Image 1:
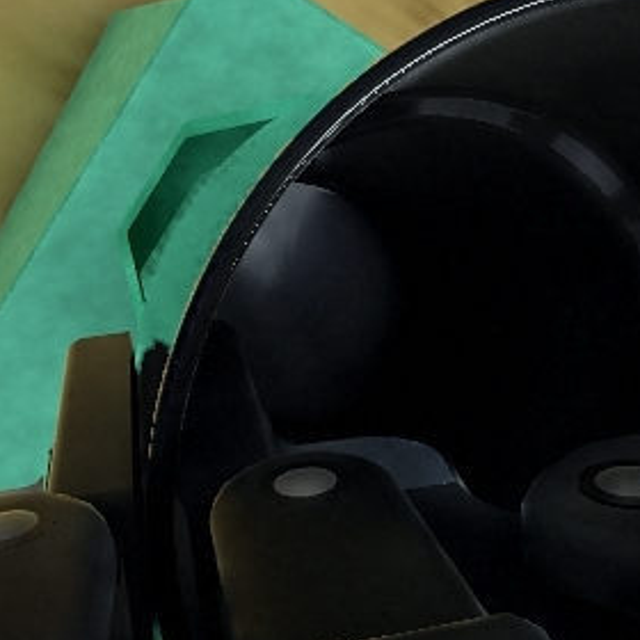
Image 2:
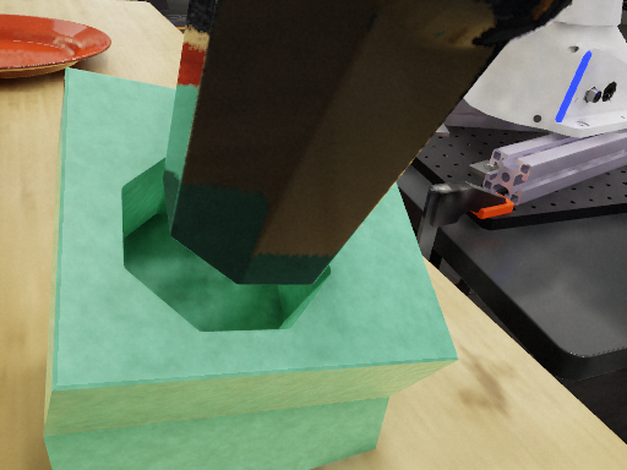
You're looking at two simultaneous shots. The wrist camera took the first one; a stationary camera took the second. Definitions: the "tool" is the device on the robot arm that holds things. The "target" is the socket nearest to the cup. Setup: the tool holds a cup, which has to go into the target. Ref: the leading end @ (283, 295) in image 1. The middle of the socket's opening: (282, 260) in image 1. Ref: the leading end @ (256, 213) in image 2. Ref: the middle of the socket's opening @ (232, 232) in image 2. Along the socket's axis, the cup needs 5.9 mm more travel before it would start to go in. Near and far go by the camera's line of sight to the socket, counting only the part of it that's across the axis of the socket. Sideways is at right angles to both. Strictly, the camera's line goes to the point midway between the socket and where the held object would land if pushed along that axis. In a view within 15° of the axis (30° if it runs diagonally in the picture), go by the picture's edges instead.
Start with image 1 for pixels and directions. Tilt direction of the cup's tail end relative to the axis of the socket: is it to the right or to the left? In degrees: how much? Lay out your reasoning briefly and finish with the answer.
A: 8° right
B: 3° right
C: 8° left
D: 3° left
Leading end at (283, 295)
50 mm back along its center line: (358, 335)
If it were straight, that would be at (312, 315)
The difference has a component of 46.2 px to the right
At about 6.9 px/mm, that's 46.2 / 6.9 = 6.7 mm
Its tail end leans asin(6.7 / 50) = 8° that way, so its leading end points to the left
=> A

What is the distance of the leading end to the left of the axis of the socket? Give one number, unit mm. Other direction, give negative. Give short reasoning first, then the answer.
Leading end at (283, 295), socket at (282, 260)
Gap along the axis ≈ 5.9 mm
Pushed straight in, it lands at (280, 294)
Its miss has a component of 1.4 px to the left
Scale that way ≈ 5.16 px/mm
Offset = 1.4 / 5.16 = 0.3 mm
=> 0.3

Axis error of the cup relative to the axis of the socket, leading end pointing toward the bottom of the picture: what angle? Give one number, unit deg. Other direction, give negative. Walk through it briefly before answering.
Leading end at (283, 295)
50 mm back along its center line: (358, 335)
If it were straight, that would be at (312, 315)
The difference has a component of 20.6 px toward the bottom of the picture
At about 6.91 px/mm, that's 20.6 / 6.91 = 3.0 mm
Its tail end leans asin(3.0 / 50) = 3° that way, so its leading end points toward the top of the picture
=> -3

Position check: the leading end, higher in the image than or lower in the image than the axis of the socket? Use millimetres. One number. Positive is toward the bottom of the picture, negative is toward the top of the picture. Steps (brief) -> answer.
Leading end at (283, 295), socket at (282, 260)
Gap along the axis ≈ 5.9 mm
Pushed straight in, it lands at (280, 294)
Its miss has a component of 33.3 px toward the bottom of the picture
Scale that way ≈ 5.18 px/mm
Offset = 33.3 / 5.18 = 6.4 mm
=> 6.4
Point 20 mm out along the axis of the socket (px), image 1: (291, 263)
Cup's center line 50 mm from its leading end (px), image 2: (324, 62)
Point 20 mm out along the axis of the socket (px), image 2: (256, 191)
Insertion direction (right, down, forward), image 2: [-0.43, 0.52, 0.73]
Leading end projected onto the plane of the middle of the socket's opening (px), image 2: (249, 224)

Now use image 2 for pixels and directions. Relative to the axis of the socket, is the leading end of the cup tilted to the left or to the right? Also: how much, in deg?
Right, 6°

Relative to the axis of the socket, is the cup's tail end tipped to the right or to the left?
Left
